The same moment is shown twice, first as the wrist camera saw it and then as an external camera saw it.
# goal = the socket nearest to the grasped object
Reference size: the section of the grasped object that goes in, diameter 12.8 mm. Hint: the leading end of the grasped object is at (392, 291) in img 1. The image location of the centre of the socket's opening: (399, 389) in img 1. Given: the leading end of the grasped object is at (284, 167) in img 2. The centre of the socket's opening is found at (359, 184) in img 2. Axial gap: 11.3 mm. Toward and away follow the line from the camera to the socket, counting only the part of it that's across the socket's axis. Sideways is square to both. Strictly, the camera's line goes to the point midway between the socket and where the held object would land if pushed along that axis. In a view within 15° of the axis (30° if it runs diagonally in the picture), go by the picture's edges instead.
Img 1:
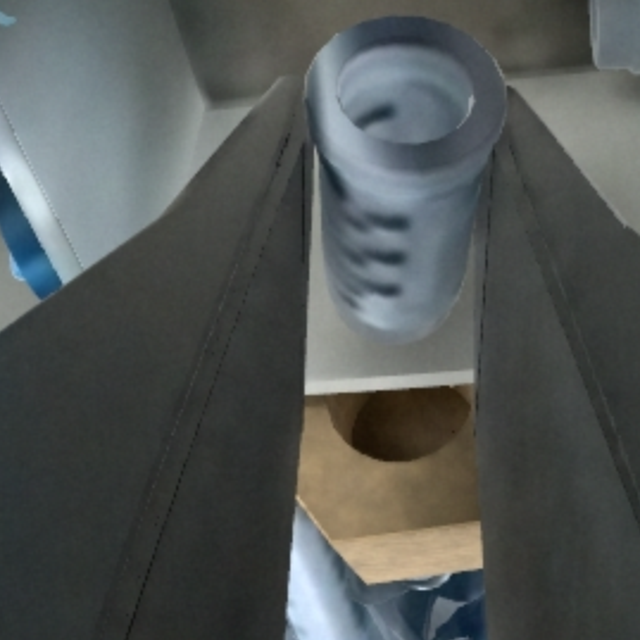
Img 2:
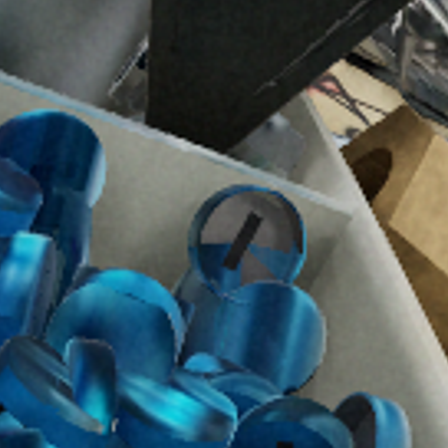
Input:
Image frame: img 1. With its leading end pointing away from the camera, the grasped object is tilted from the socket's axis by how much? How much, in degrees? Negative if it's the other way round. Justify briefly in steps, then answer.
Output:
Leading end at (392, 291)
30 mm back along its center line: (405, 87)
If it were straight, that would be at (348, 115)
The difference has a component of 14.9 px away from the camera
At about 11.73 px/mm, that's 14.9 / 11.73 = 1.3 mm
Its back end leans asin(1.3 / 30) = 2° that way, so its leading end points towards the camera
Answer: -2

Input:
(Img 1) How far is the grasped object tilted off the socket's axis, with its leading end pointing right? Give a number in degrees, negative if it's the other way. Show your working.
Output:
Leading end at (392, 291)
30 mm back along its center line: (405, 87)
If it were straight, that would be at (348, 115)
The difference has a component of 63.7 px right
At about 14.24 px/mm, that's 63.7 / 14.24 = 4.5 mm
Its back end leans asin(4.5 / 30) = 9° that way, so its leading end points left
Answer: -9

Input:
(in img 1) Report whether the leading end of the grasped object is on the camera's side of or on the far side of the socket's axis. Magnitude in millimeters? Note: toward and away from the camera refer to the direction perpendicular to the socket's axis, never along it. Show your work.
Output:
Img 1: leading end at (392, 291), socket at (399, 389)
Img 2: leading end at (284, 167), socket at (359, 184)
Let g be the gap along the axis, d the offset away from img 1's camera, and s the offset to the right in img 1
s ≈ 2.1 mm
In img 1 it looks 8.9 mm out along the axis: 0.34 g + 0.94 d - 0.03 s = 8.9
In img 2 it looks 11.0 mm out along the axis: 0.91 g - 0.02 d + 0.42 s = 11.0
Solving: g = 11.2 mm, d = 5.5 mm
Answer: Far side, 5.5 mm

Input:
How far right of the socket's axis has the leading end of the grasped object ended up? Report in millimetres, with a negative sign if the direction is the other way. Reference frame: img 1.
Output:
2.1
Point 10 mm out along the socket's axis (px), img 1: (388, 355)
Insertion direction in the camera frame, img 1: [0.03, 0.53, 0.85]
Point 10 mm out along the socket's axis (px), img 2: (315, 148)
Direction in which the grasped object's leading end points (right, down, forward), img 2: [0.82, 0.55, 0.11]
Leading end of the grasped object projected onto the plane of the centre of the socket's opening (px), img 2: (334, 208)
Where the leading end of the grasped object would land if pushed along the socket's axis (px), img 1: (404, 336)
